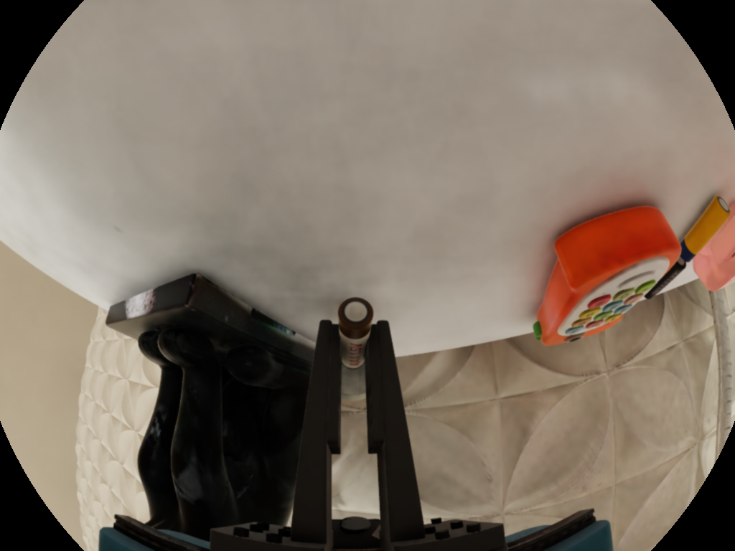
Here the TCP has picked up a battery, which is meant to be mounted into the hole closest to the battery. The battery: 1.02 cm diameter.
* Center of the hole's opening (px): (352, 357)
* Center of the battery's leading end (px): (352, 357)
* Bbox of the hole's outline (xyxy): [340, 345, 365, 369]
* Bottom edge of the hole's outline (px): (352, 369)
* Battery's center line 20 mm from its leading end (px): (353, 340)
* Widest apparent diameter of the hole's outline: 25 px
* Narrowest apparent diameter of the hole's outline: 24 px
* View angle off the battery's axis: 18°

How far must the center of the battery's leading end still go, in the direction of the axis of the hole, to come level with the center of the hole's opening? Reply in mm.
Can't tell exactly when looking along the axis: probably 0 to 11 mm. A side view would settle it.
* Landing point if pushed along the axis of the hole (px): (352, 361)

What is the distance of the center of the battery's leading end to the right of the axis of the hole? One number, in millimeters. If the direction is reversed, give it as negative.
0.1

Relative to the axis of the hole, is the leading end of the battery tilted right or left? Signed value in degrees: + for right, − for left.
-1

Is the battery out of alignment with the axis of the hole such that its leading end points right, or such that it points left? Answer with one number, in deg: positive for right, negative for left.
-1

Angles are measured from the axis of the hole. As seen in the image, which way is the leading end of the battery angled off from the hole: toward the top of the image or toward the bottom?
bottom

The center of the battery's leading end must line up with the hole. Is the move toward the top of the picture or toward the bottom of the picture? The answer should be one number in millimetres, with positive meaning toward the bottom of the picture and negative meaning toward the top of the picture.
-1.7

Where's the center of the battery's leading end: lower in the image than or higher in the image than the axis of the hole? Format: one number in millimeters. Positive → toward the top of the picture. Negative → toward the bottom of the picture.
-1.7
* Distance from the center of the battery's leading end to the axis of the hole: 1.7 mm
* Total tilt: 5°
